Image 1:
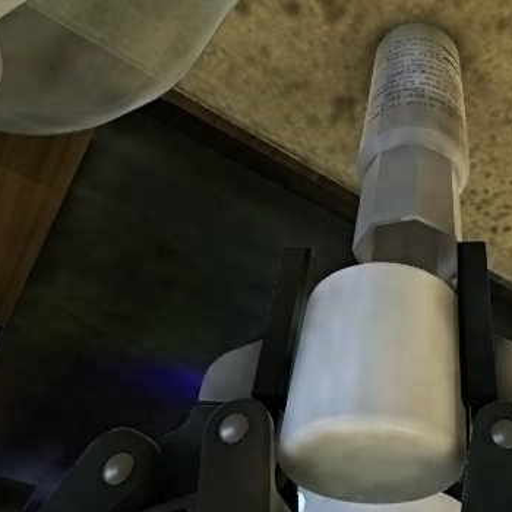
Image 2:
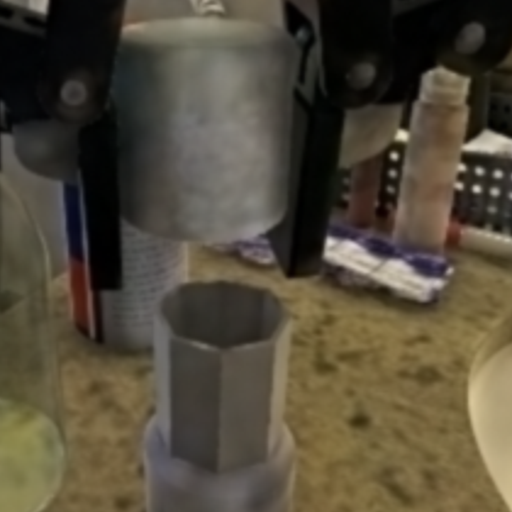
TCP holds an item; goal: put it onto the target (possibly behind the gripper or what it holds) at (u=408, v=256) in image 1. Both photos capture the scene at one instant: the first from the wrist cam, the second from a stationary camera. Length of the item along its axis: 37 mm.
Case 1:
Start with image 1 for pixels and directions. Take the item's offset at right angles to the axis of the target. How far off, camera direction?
5 mm too close to the camera.
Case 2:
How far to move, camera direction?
5 mm away from the camera.
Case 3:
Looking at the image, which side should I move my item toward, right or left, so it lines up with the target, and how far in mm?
Right, 5 mm
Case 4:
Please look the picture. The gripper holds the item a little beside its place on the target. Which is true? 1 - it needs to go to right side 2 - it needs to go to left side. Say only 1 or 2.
1
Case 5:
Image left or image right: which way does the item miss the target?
Image left
